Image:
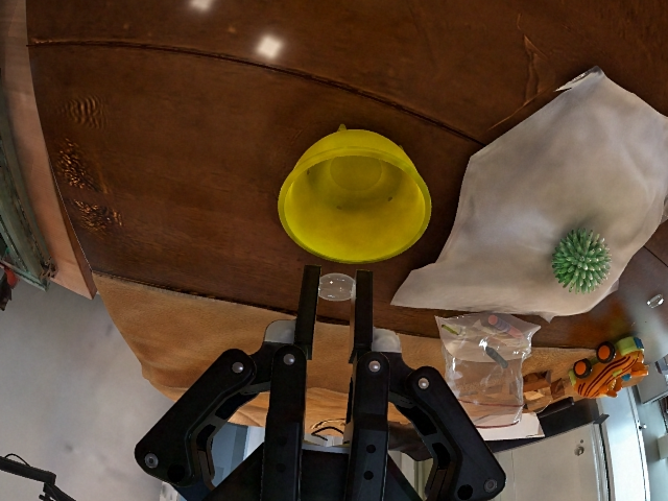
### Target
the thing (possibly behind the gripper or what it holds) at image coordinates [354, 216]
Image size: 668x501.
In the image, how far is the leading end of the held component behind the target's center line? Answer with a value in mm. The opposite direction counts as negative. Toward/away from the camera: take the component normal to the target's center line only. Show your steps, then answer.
Leading end at [336, 277], target at [354, 216]
Gap along the axis ≈ 3.9 mm
Pushed straight in, it lands at [337, 270]
Its miss has a component of 54.2 px away from the viewer
Scale that way ≈ 1.58 px/mm
Offset = 54.2 / 1.58 = 34.3 mm
Answer: 34.3

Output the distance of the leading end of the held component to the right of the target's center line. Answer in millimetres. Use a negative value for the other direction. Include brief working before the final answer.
Leading end at [336, 277], target at [354, 216]
Gap along the axis ≈ 3.9 mm
Pushed straight in, it lands at [337, 270]
Its miss has a component of 15.3 px to the left
Scale that way ≈ 2.35 px/mm
Offset = 15.3 / 2.35 = 6.5 mm
Answer: -6.5

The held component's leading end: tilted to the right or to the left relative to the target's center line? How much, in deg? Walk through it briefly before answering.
Leading end at [336, 277]
10 mm back along its center line: [335, 296]
If it were straight, that would be at [335, 295]
The difference has a component of 0.2 px to the right
At about 2.26 px/mm, that's 0.2 / 2.26 = 0.1 mm
Its tail end leans asin(0.1 / 10) = 1° that way, so its leading end points to the left
Answer: 1° left

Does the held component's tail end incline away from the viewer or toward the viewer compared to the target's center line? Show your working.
If it were straight, the held component would be seen about 53° from end-on
It's seen about 61° from end-on
Its tail end leans 61 - 53 = 8° away from the viewer, so its leading end points toward the viewer
Answer: away
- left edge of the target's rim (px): [284, 214]
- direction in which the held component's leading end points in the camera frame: [0.04, -0.83, 0.56]
